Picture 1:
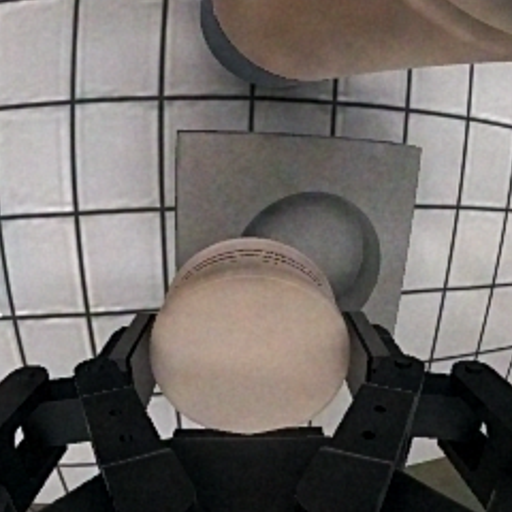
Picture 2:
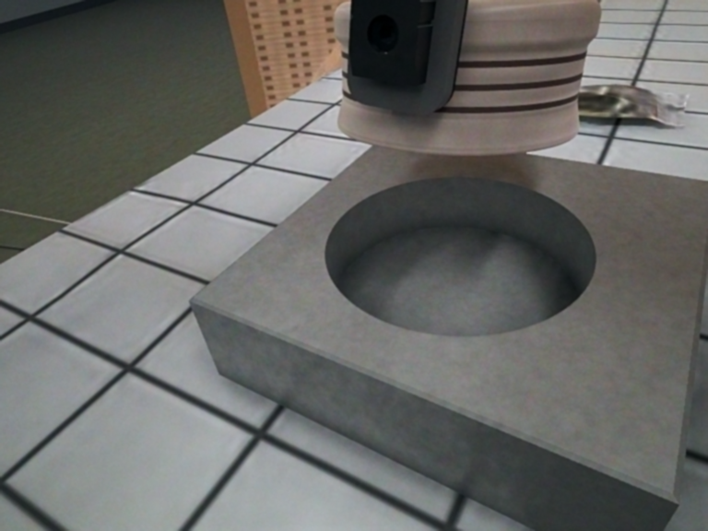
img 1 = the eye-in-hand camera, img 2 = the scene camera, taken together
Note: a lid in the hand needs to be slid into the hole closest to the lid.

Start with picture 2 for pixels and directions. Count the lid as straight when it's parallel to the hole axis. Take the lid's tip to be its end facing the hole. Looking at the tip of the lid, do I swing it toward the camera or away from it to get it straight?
Away

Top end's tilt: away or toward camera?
away

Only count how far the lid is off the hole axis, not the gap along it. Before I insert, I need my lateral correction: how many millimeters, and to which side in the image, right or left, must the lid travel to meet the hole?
0.9 mm, right

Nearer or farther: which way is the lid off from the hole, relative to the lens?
Farther

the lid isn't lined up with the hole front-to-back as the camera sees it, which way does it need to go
forward, toward the camera

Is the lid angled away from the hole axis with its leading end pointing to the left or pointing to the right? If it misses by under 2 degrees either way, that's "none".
Left

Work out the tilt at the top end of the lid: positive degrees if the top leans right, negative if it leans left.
+3.1°
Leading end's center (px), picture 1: [250, 320]
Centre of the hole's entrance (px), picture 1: [309, 270]
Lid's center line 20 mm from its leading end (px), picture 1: [249, 348]
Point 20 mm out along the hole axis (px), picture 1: [325, 288]
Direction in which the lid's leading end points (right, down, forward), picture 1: [-0.08, -0.36, 0.93]
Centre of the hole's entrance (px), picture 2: [453, 240]
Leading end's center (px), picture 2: [453, 124]
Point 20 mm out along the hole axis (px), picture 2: [455, 170]
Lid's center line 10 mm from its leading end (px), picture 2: [456, 86]
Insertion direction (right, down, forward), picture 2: [0.10, 0.78, 0.62]
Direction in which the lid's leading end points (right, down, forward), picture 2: [0.02, 0.88, 0.47]
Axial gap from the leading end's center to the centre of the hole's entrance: 18.0 mm
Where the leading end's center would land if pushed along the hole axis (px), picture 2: [452, 181]
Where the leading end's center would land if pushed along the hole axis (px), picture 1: [241, 300]
